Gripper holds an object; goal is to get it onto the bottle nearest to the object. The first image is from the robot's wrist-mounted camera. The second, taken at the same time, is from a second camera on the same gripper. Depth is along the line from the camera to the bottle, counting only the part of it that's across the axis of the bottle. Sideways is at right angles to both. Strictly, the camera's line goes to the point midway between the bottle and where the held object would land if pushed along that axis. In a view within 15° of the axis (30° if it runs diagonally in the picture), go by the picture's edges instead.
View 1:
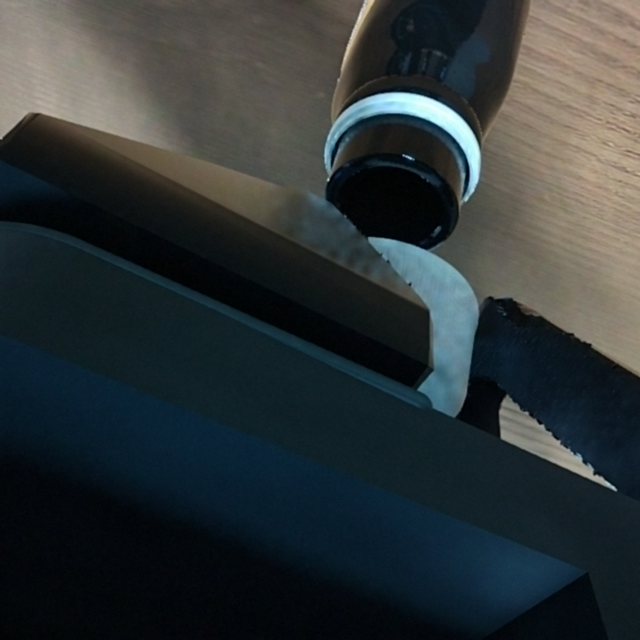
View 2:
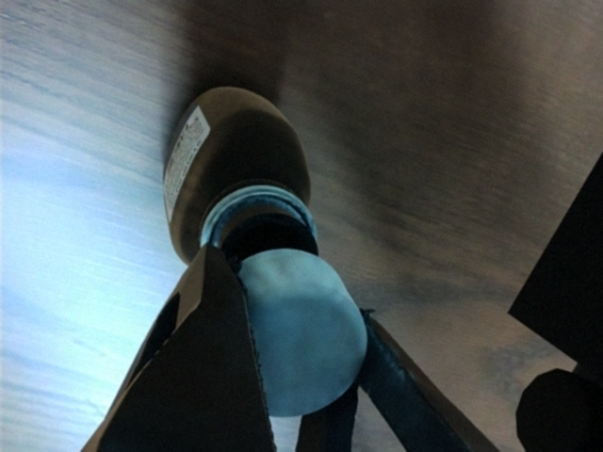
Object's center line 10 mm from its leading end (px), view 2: (288, 339)
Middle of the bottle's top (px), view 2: (268, 262)
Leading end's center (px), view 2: (278, 315)
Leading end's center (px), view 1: (381, 305)
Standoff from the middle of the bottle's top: 23 mm
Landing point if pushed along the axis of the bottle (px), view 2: (258, 269)
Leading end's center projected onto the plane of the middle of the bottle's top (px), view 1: (403, 205)
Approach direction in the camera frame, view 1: [0.22, -0.77, 0.59]
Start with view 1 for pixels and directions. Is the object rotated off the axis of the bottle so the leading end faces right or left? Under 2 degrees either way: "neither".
neither
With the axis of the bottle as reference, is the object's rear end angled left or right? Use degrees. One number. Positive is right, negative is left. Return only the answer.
-0.5
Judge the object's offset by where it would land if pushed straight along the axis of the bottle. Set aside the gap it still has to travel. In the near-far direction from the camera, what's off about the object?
It's too near the camera.
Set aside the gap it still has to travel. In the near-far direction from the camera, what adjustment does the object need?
Move it farther from the camera.
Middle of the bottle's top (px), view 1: (389, 210)
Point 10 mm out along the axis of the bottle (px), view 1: (380, 250)
